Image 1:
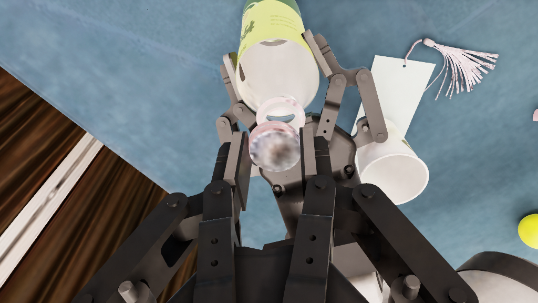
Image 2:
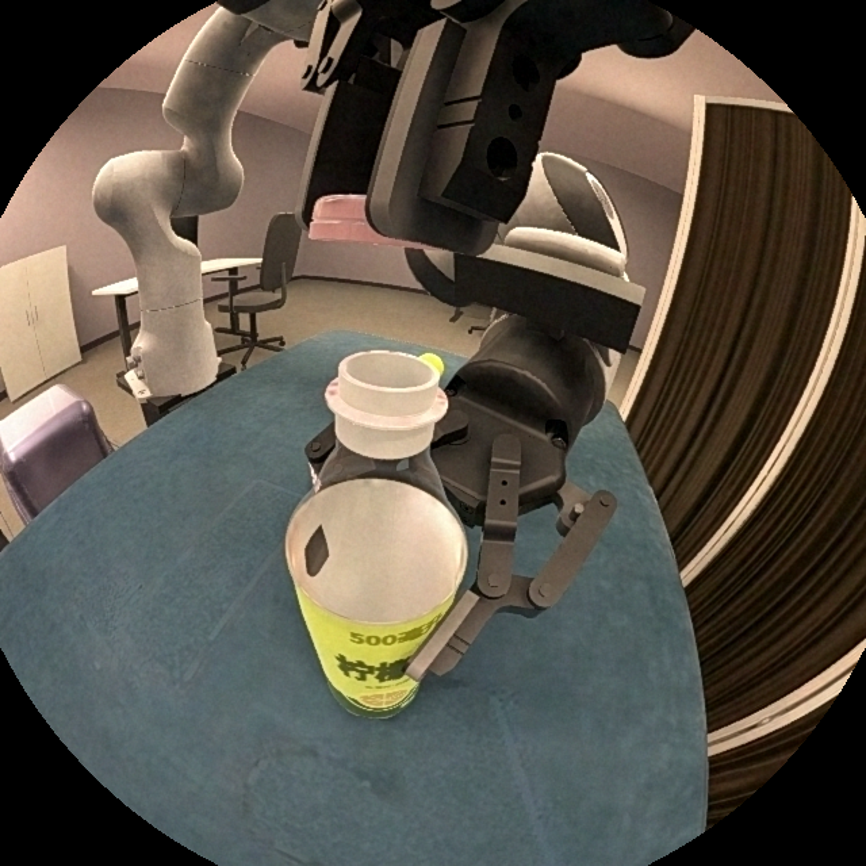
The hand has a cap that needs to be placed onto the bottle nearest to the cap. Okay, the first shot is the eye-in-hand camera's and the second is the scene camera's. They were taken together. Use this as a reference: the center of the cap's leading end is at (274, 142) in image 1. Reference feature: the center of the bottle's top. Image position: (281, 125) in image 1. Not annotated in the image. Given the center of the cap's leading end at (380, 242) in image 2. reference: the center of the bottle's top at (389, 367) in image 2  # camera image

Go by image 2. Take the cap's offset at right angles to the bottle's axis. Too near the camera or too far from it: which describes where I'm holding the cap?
Too near the camera.
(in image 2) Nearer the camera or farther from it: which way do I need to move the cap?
Farther from it.
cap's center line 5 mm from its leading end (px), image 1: (274, 148)
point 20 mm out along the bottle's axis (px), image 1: (280, 143)
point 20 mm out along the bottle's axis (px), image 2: (398, 286)
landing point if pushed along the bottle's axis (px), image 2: (368, 376)
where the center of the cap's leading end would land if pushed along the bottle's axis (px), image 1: (276, 115)
